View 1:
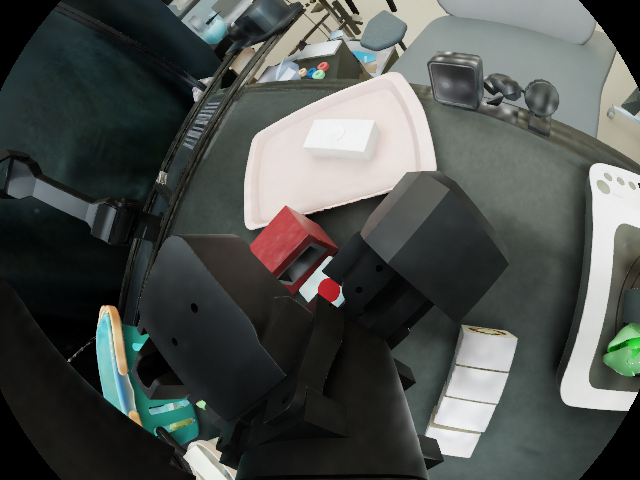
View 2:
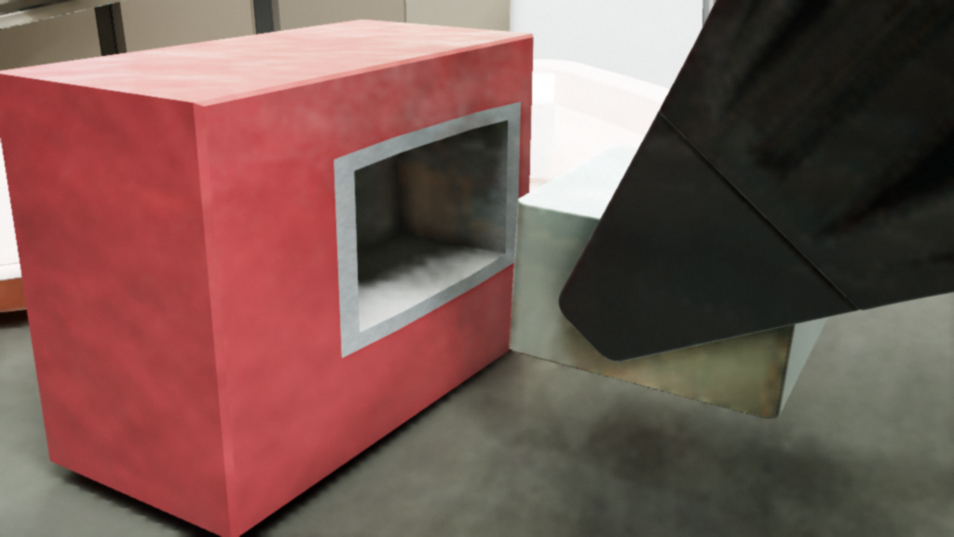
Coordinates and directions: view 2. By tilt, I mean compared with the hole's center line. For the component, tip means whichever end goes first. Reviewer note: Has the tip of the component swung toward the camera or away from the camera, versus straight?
The tip has swung 5.3° toward the camera.
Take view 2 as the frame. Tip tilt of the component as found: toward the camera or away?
As found, the tip is tilted 5.3° toward the camera.
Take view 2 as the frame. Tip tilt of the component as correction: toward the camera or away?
As correction, the tip should be tilted 5.3° away from the camera.
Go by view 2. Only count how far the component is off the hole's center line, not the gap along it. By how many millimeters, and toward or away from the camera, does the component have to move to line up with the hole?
8 mm toward the camera.
